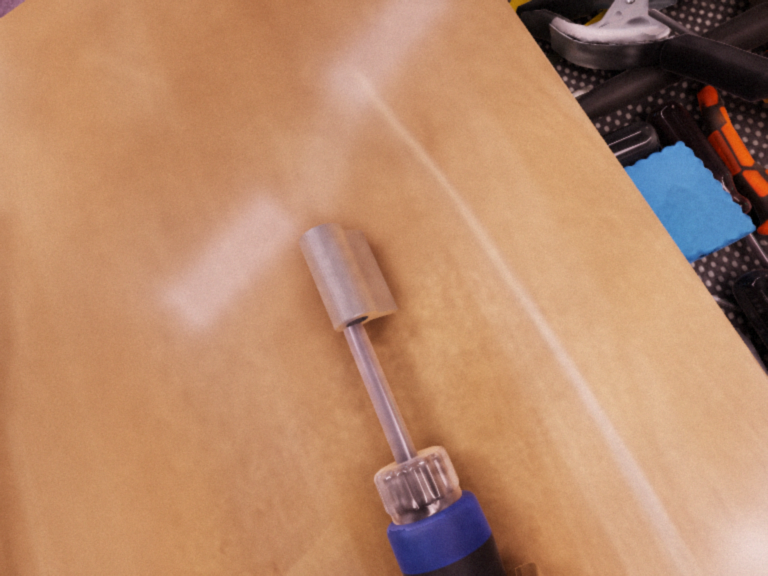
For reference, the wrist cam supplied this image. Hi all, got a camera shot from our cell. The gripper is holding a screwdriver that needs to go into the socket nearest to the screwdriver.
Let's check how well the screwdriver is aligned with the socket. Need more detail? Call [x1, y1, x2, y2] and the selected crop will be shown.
[310, 300, 410, 400]
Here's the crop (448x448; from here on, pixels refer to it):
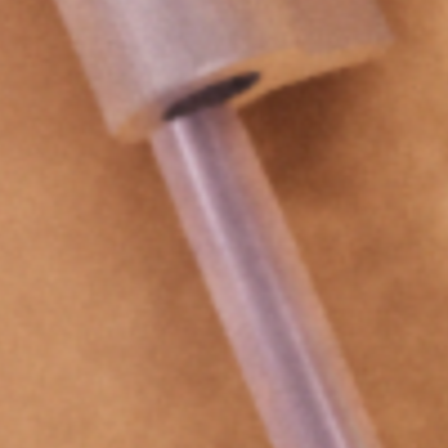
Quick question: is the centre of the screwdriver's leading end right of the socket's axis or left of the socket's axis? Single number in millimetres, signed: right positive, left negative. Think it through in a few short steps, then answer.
Leading end at (191, 122), socket at (212, 96)
Gap along the axis ≈ 1.3 mm
Pushed straight in, it lands at (185, 108)
Its miss has a component of 29.1 px left
Scale that way ≈ 11.81 px/mm
Offset = 29.1 / 11.81 = 2.5 mm
So: -2.5
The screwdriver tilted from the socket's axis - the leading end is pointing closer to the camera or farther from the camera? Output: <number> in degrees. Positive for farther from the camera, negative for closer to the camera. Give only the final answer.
0
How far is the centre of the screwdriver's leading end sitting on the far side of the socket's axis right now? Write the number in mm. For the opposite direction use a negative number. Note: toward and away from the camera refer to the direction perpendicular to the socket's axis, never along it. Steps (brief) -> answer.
Leading end at (191, 122), socket at (212, 96)
Gap along the axis ≈ 1.3 mm
Pushed straight in, it lands at (185, 108)
Its miss has a component of 0.9 px farther from the camera
Scale that way ≈ 2.44 px/mm
Offset = 0.9 / 2.44 = 0.4 mm
So: +0.4
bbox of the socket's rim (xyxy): [161, 71, 262, 120]
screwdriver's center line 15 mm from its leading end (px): (260, 286)
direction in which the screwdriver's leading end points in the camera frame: [-0.40, -0.88, 0.25]
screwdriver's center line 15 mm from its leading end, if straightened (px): (261, 285)
